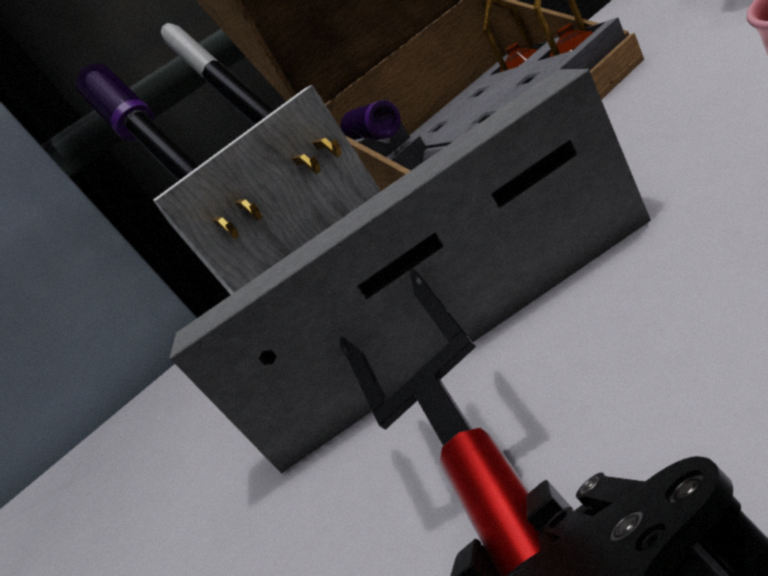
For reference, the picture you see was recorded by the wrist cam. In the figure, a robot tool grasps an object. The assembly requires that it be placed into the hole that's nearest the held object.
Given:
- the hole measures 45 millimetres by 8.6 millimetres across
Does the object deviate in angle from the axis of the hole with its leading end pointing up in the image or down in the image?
Up
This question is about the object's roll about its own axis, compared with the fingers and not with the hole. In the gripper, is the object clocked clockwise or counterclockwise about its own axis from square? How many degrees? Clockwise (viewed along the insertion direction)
0°
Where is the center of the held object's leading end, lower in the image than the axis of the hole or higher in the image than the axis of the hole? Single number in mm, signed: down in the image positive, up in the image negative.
6.9
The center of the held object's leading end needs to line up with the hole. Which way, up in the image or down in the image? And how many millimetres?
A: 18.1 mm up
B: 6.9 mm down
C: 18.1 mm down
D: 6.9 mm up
D
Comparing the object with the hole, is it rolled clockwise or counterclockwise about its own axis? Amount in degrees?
Counterclockwise, 12°
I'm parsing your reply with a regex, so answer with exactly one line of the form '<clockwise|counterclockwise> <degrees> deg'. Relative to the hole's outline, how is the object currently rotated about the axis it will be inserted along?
counterclockwise 12 deg
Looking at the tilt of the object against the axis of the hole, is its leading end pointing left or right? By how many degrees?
Left, 7°
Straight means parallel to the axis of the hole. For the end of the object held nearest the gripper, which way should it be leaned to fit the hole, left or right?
left
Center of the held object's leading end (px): x=378, y=306
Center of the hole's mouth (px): x=400, y=266
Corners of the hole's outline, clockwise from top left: x=356, y=286, x=435, y=232, x=444, y=246, x=366, y=299
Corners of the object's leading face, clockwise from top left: x=338, y=339, x=412, y=267, x=418, y=273, x=344, y=343
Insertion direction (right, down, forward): [-0.22, -0.34, 0.91]
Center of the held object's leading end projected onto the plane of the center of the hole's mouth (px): x=364, y=282
